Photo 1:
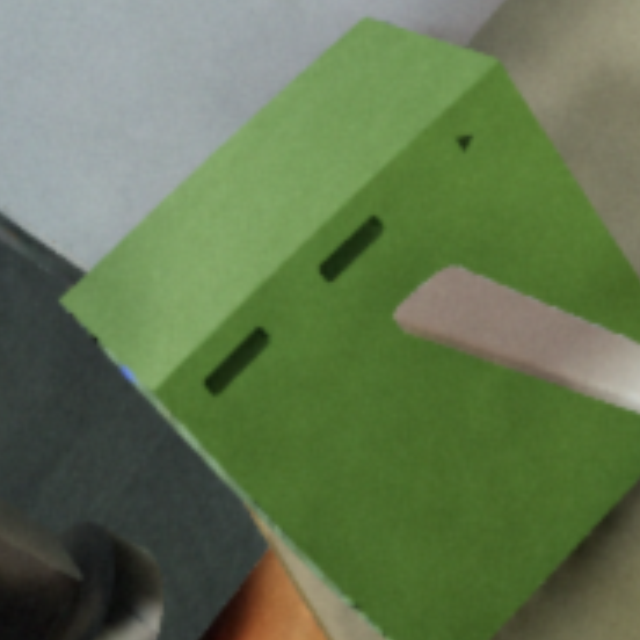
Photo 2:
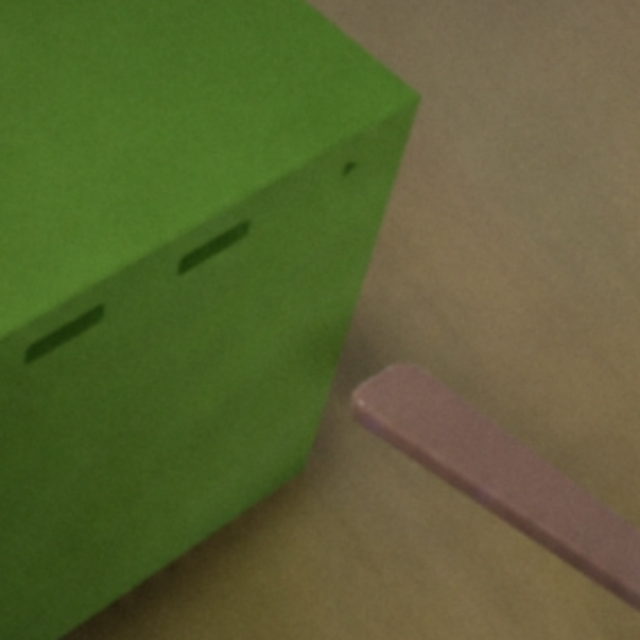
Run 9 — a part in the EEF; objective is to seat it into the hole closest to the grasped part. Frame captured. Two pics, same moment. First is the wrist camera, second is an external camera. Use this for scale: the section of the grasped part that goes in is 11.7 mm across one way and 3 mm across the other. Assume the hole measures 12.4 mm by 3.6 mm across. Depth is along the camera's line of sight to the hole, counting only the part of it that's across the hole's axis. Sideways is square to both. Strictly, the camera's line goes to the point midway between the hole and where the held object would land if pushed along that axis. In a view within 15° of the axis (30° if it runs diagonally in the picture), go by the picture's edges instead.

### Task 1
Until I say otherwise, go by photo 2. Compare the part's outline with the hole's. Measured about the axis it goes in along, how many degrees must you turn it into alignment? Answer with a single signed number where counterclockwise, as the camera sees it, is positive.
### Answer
+5 degrees

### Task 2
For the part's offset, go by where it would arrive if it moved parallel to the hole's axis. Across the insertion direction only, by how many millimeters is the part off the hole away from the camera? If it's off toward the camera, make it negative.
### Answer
-3.3 mm

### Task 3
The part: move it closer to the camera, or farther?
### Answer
Farther

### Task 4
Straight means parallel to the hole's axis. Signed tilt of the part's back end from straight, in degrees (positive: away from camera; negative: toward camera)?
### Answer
-4°

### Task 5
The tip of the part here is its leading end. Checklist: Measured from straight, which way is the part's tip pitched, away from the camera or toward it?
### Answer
The tip is pitched 4° away from the camera.

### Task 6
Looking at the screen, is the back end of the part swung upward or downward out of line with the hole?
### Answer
upward

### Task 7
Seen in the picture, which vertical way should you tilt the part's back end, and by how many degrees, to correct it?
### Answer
Down, 6°
